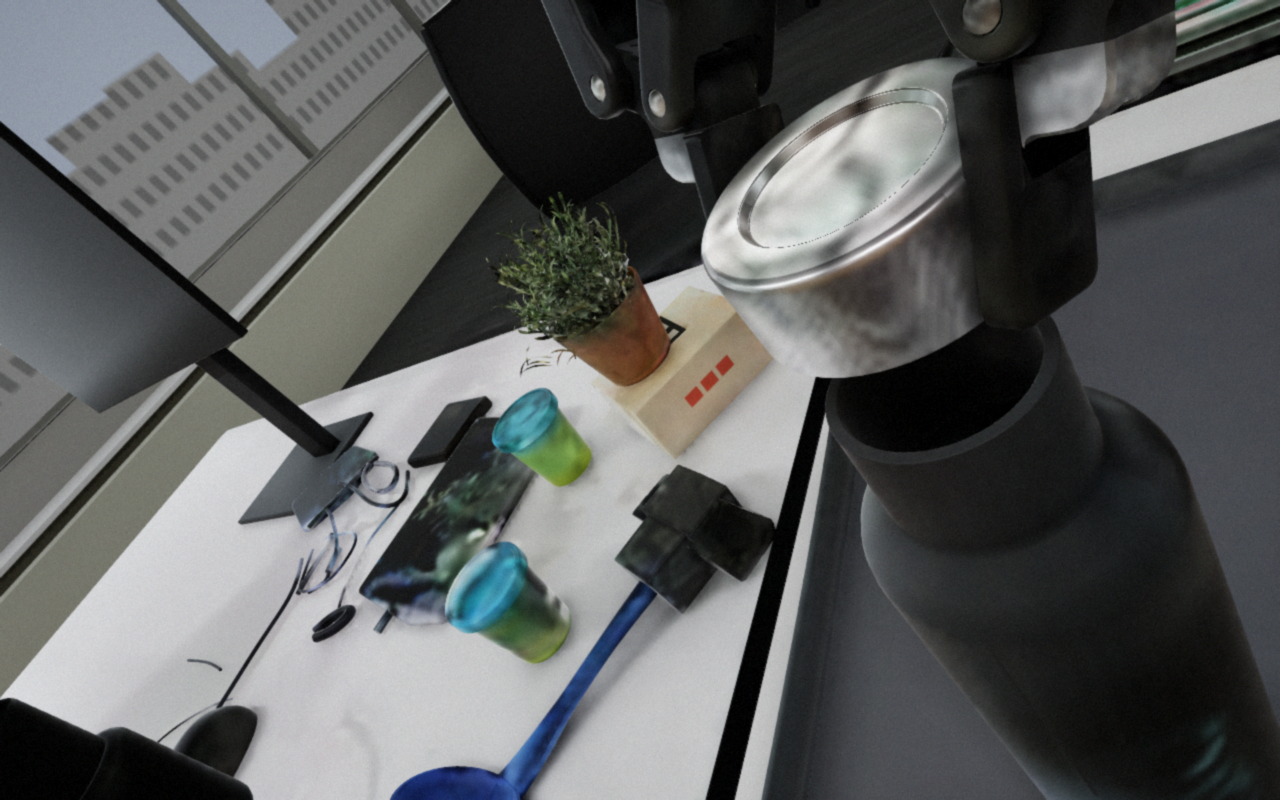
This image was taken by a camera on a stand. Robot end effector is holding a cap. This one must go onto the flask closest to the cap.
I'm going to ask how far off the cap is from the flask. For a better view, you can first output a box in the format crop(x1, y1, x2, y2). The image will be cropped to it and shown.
crop(680, 0, 1240, 560)
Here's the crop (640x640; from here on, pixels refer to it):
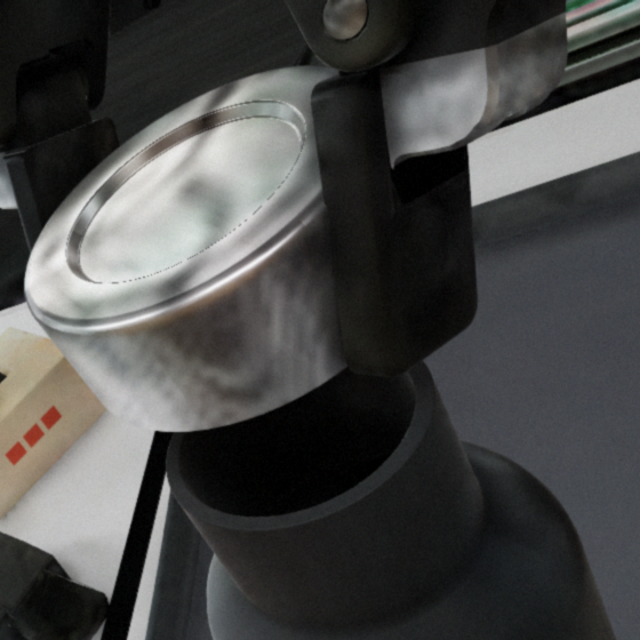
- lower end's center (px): [243, 300]
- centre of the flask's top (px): [288, 423]
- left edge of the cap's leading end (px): [94, 387]
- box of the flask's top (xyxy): [165, 330, 436, 529]
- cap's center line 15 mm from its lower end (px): [201, 231]
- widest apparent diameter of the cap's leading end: 372 px
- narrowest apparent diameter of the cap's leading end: 200 px
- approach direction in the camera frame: [0.57, 0.65, 0.50]
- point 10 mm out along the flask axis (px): [266, 385]
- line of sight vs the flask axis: 50 degrees
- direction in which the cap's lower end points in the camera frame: [0.60, 0.61, 0.52]
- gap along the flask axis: 28 mm
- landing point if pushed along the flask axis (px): [306, 416]
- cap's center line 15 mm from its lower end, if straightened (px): [204, 228]
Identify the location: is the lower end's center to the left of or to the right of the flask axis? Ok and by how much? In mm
right, 3 mm
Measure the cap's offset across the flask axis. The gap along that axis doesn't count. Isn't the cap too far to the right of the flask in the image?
Yes
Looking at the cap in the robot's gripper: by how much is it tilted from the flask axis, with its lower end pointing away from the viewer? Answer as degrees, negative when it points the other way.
+2
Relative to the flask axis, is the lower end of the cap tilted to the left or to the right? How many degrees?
right, 2 degrees
